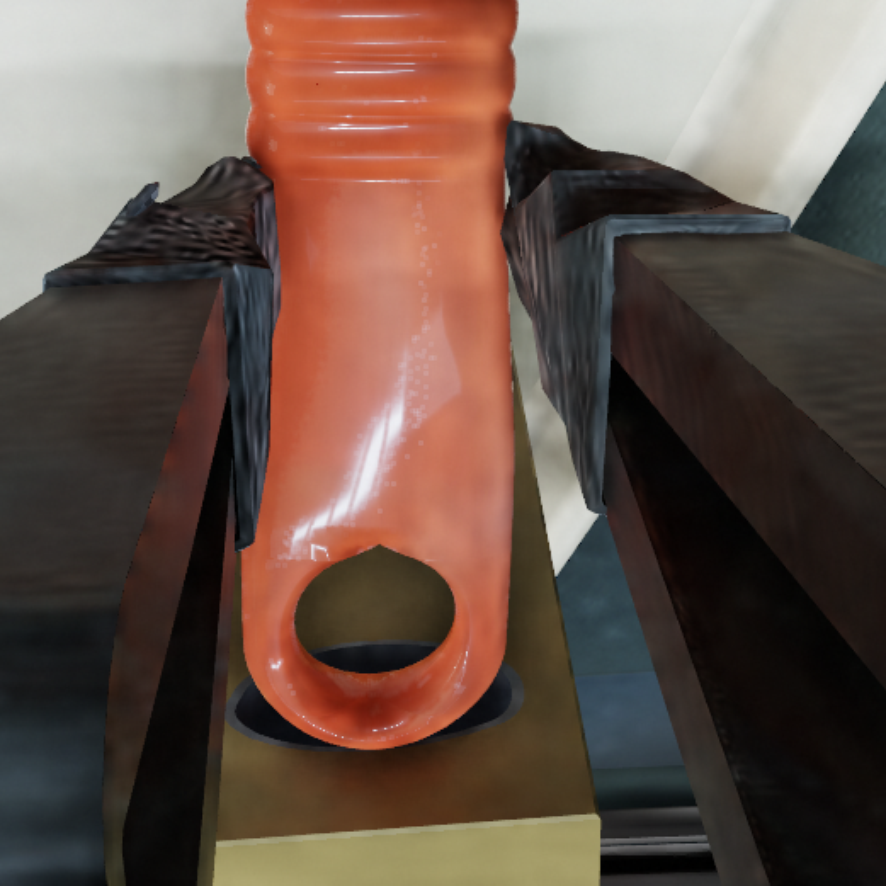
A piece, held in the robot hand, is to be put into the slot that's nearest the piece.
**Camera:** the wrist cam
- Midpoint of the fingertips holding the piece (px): (381, 174)
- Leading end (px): (366, 730)
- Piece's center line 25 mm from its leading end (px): (377, 524)

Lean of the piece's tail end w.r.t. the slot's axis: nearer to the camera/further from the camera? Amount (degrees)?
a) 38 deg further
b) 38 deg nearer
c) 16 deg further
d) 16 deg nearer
c

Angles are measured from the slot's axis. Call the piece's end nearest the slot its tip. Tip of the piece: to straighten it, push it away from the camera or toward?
Away

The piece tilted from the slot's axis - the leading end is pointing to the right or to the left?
Left

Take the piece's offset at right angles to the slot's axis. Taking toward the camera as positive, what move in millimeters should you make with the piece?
-5.4 mm
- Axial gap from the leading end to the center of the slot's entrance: 3.2 mm
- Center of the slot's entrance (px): (371, 694)
